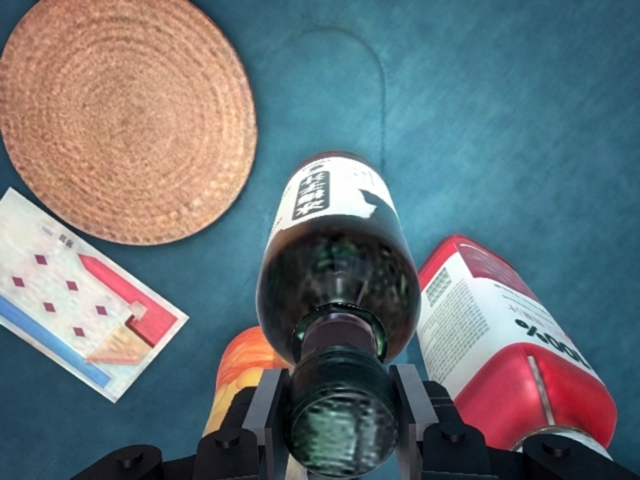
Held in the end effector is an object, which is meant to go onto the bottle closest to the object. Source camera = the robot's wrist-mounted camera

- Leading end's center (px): [339, 390]
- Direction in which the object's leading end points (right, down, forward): [0.01, -0.35, 0.94]
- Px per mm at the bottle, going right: 3.3
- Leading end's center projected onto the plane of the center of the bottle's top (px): [338, 367]

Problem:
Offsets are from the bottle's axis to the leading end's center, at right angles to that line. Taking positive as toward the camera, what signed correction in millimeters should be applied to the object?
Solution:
-3.2 mm

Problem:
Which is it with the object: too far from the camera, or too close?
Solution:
Too close to the camera, 3.2 mm.

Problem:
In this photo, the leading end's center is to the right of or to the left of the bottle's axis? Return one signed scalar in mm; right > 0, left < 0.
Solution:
-0.2
